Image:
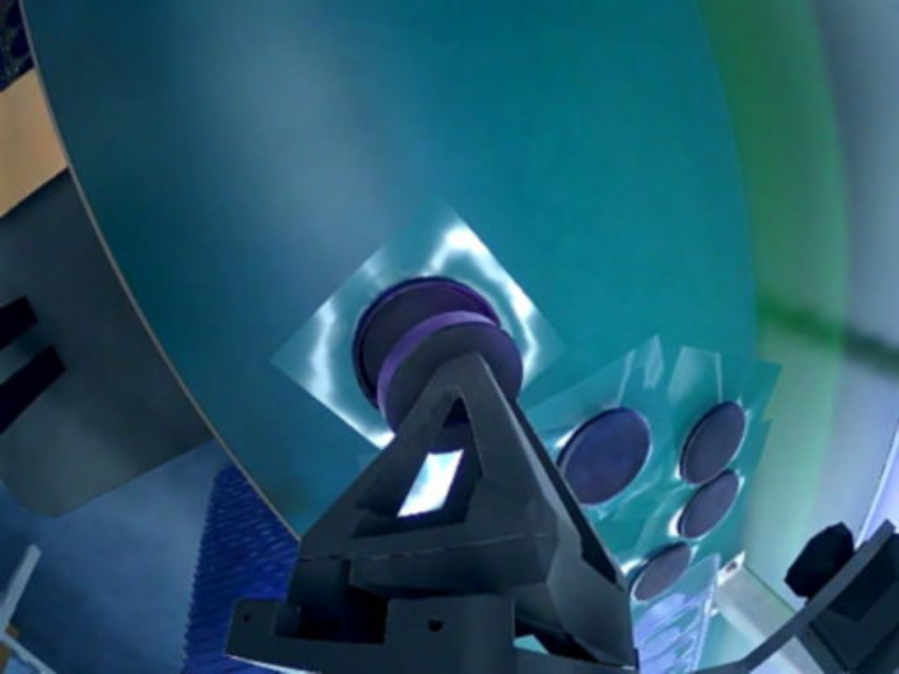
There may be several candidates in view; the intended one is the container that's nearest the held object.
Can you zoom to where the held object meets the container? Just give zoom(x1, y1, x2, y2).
zoom(260, 200, 580, 520)
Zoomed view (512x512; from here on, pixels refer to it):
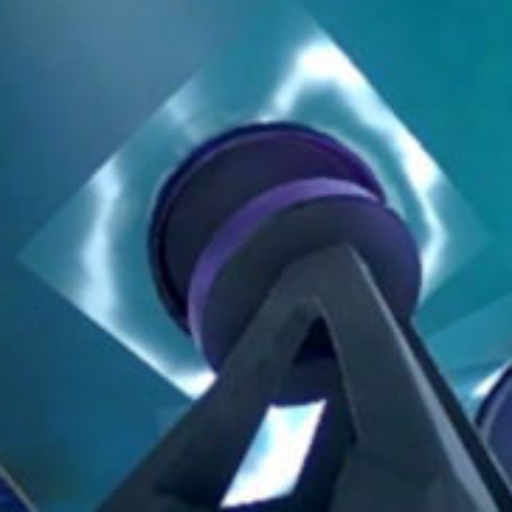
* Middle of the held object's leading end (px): (298, 285)
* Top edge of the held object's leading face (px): (302, 177)
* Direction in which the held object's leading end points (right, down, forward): [-0.42, -0.40, 0.82]
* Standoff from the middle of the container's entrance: 11 mm
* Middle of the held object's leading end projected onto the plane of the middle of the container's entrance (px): (285, 266)
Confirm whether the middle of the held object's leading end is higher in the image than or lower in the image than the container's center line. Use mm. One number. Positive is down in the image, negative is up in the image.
4
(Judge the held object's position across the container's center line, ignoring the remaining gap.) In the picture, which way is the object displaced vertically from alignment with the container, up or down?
Down
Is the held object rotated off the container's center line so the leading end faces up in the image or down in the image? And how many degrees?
5.5 degrees up
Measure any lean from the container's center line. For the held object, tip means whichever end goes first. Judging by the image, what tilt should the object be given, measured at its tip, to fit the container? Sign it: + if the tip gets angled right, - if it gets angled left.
8.2°
